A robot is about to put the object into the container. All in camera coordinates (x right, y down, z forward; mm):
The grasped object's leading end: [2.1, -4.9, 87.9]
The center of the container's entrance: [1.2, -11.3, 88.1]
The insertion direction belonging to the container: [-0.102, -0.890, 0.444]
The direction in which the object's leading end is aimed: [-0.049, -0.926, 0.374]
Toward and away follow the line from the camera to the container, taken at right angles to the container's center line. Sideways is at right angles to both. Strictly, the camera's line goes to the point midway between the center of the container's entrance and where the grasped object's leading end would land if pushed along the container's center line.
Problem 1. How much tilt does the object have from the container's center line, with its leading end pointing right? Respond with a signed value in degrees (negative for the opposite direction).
+3.4
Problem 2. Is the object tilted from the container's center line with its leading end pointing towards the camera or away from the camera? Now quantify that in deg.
towards, 4.2°
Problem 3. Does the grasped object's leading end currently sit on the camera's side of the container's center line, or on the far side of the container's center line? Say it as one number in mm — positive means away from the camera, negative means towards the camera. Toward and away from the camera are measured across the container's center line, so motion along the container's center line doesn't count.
+2.7
